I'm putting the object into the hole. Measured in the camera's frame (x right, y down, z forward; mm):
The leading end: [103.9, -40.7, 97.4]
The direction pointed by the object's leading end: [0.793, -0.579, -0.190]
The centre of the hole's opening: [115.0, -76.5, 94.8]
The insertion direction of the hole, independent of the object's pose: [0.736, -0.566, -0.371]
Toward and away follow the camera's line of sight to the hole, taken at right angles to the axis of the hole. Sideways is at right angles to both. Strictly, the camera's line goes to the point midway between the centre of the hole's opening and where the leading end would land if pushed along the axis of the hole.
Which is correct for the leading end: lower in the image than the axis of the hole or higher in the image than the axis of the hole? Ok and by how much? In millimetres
lower, 22.7 mm
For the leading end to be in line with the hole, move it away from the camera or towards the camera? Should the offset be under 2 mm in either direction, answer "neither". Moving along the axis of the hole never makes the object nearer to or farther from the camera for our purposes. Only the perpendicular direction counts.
away
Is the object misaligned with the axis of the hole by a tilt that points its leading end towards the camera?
no
